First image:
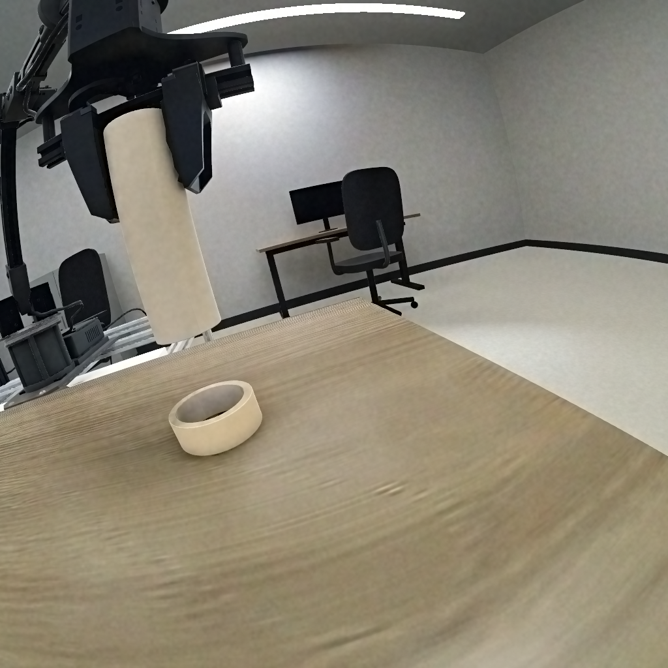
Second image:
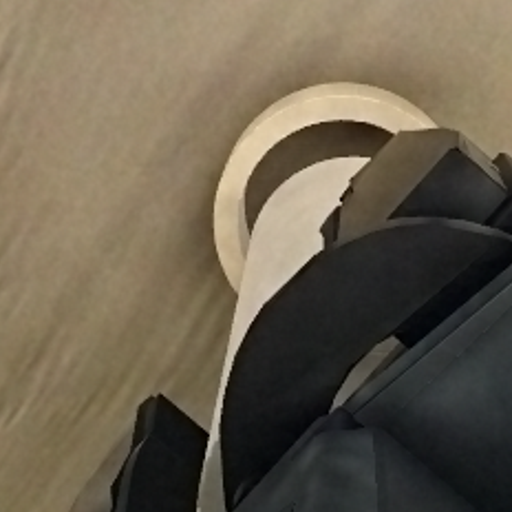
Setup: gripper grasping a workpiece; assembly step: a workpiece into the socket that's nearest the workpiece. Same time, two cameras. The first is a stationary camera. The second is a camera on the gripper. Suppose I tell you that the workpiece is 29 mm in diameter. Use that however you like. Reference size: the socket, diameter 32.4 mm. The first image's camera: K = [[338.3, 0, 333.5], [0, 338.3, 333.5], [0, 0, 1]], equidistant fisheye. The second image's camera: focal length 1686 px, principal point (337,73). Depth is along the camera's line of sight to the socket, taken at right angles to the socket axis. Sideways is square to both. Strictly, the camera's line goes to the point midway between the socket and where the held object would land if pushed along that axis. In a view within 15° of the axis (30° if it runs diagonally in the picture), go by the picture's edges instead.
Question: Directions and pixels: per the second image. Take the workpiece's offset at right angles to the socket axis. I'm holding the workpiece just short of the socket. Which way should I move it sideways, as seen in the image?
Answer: Left.
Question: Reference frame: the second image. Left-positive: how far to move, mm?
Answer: 1.9 mm
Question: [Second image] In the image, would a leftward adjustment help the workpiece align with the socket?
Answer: Yes
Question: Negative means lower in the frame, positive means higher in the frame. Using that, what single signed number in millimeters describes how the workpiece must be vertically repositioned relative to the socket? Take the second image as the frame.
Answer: -2.1 mm
